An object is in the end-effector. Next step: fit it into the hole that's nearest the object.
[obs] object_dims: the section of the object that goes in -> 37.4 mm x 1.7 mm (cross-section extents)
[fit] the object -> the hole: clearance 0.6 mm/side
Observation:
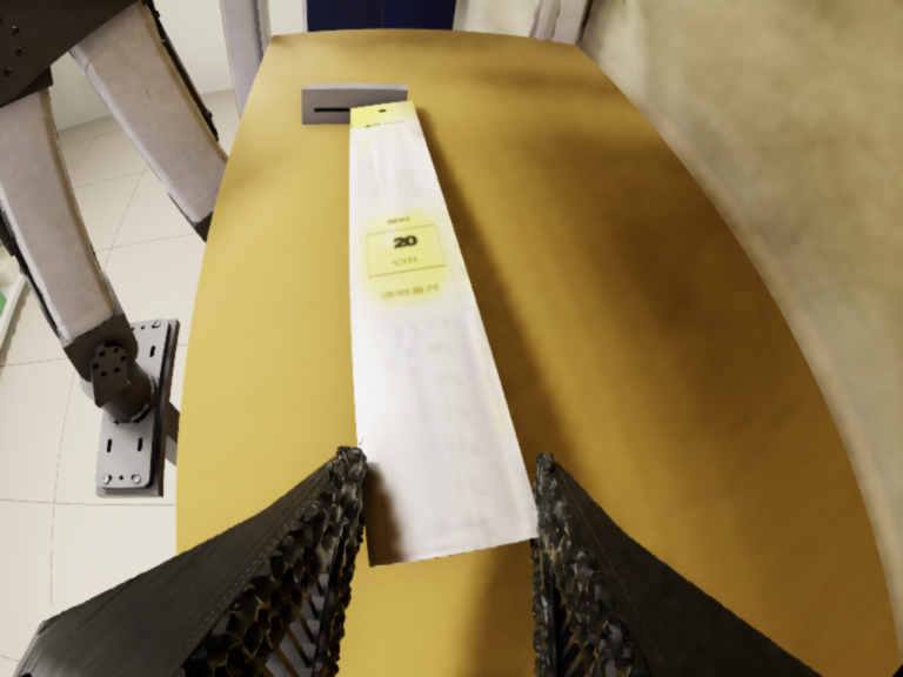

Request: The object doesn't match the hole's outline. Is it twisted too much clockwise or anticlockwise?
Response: anticlockwise
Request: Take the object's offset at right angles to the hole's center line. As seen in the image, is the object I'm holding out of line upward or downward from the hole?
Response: upward
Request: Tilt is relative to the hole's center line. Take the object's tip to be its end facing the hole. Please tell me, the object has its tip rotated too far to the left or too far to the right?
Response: Too far to the left.
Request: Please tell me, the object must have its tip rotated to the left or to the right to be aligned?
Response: To the right.
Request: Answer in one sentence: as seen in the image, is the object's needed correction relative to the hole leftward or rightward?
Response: Its needed correction is leftward.
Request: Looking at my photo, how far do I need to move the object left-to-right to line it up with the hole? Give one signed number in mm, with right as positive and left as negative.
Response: -22.6 mm
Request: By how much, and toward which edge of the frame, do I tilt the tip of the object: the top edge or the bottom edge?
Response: 8° toward the bottom edge
